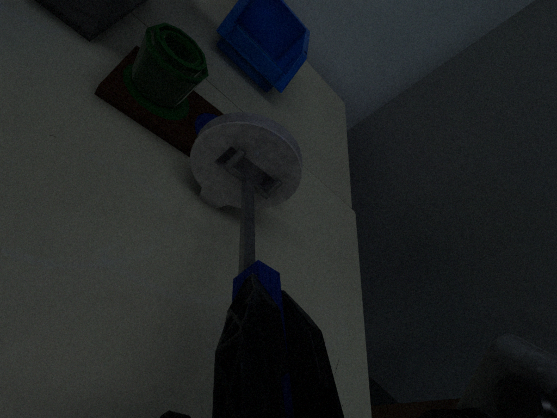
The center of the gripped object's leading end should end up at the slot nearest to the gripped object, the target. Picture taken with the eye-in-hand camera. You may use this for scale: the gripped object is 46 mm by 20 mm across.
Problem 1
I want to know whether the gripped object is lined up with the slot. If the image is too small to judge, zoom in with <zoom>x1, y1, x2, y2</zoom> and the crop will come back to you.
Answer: <zoom>170, 80, 440, 350</zoom>
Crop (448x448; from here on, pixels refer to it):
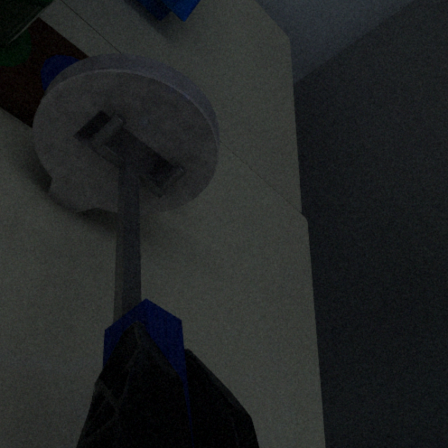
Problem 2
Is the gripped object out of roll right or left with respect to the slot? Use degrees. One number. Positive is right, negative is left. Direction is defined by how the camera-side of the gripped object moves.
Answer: 1
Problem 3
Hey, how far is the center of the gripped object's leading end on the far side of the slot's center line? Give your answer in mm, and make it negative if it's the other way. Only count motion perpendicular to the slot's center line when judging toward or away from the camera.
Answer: -7.4
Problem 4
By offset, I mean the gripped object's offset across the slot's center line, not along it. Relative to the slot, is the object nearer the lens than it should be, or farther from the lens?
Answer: Nearer
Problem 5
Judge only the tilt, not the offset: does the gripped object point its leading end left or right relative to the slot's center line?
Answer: left
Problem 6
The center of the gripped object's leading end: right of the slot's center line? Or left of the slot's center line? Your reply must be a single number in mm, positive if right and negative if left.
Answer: 6.9
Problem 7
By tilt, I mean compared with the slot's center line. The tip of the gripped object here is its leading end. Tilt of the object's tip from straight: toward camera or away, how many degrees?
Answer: Away, 11°
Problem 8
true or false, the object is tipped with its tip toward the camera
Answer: false
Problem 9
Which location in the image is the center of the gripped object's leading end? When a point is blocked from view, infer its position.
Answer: (139, 154)
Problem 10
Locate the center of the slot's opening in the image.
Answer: (125, 152)
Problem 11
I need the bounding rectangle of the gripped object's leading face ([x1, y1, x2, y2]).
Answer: [89, 110, 186, 192]
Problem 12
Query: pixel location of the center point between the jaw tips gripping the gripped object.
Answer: (158, 341)
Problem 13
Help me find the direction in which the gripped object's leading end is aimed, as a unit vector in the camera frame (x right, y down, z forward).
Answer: [-0.07, -0.61, 0.79]
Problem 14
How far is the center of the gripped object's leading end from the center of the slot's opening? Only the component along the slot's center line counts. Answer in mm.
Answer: 7.2 mm
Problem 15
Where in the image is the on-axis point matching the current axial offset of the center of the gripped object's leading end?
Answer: (123, 161)
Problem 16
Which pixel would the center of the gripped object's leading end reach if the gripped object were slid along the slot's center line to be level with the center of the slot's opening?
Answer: (141, 144)
